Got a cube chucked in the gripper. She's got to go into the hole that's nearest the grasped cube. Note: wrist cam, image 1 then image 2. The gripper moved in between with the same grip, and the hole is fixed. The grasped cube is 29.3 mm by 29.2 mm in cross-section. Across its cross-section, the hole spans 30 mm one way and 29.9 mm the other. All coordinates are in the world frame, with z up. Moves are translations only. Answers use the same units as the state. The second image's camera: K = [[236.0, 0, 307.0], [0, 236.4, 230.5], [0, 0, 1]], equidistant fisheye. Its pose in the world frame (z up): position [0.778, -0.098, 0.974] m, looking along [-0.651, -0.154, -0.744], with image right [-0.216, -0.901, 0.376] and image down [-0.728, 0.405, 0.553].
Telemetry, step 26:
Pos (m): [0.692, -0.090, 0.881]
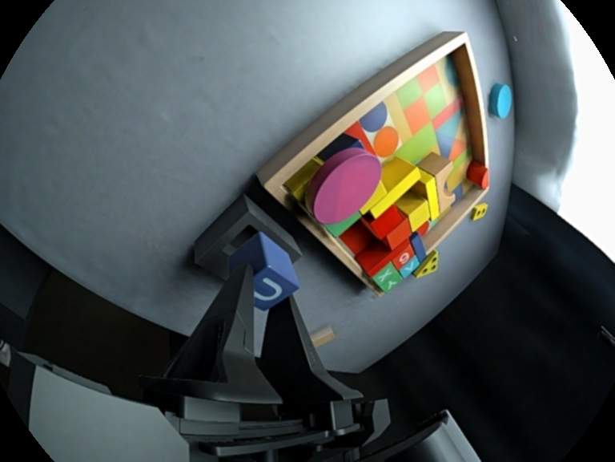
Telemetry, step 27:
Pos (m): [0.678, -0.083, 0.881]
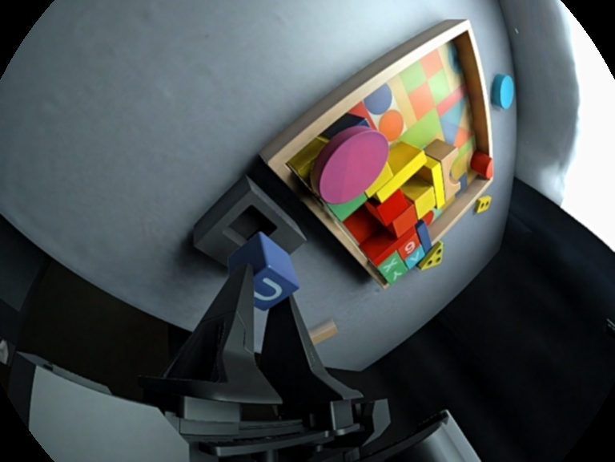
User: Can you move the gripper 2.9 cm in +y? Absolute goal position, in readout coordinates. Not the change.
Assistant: [0.678, -0.054, 0.881]

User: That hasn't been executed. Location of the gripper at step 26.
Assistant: [0.692, -0.090, 0.881]

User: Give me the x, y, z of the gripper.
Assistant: [0.678, -0.083, 0.881]
